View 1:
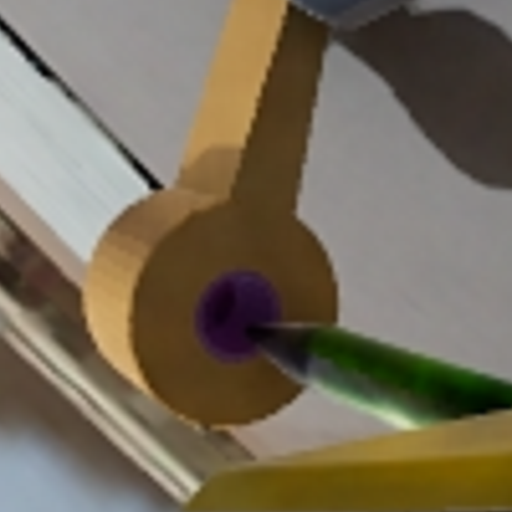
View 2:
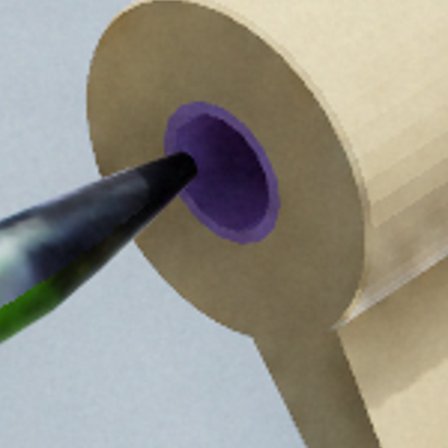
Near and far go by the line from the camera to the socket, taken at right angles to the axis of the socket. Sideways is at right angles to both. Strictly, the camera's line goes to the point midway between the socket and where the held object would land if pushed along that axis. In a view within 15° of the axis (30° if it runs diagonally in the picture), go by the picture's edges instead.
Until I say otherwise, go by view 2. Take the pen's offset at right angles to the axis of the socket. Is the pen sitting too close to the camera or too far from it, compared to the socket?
Too far
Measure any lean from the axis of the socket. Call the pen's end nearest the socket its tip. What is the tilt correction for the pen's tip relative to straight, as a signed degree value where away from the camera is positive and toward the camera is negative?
+6°
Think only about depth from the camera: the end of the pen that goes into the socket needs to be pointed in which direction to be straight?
Away from the camera
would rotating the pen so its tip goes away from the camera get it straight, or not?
yes
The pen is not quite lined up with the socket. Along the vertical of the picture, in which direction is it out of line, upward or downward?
Upward
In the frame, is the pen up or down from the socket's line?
It's up from the line in the frame.
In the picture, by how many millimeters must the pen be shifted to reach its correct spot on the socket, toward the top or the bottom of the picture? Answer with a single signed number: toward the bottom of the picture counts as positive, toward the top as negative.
+2.3 mm
